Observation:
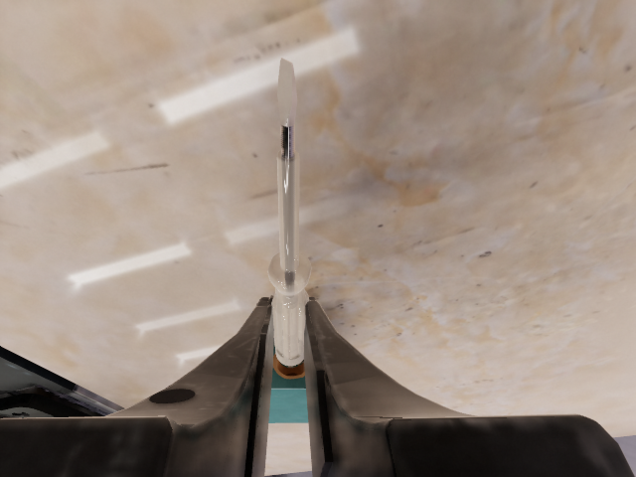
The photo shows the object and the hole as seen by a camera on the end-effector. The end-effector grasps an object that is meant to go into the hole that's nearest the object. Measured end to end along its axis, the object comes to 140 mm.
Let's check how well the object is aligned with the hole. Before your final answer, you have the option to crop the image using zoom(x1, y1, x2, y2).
zoom(210, 260, 360, 410)
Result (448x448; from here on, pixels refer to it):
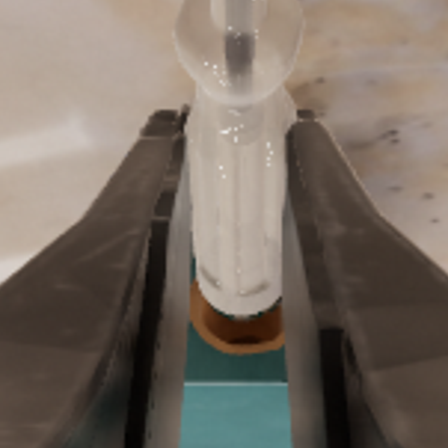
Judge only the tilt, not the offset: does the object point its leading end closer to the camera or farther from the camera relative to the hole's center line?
farther
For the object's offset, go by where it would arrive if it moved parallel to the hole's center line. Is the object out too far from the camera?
No
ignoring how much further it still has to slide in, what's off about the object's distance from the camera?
it's too close
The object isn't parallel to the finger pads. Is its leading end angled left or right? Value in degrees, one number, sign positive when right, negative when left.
0
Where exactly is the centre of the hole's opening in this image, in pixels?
[246, 301]
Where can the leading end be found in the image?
[243, 285]
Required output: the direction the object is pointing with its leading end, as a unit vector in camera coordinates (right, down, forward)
[-0.05, 0.64, 0.77]
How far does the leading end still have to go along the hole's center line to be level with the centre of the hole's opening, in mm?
9.7 mm
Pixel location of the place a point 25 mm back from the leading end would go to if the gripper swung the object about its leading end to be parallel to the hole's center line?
[240, 203]
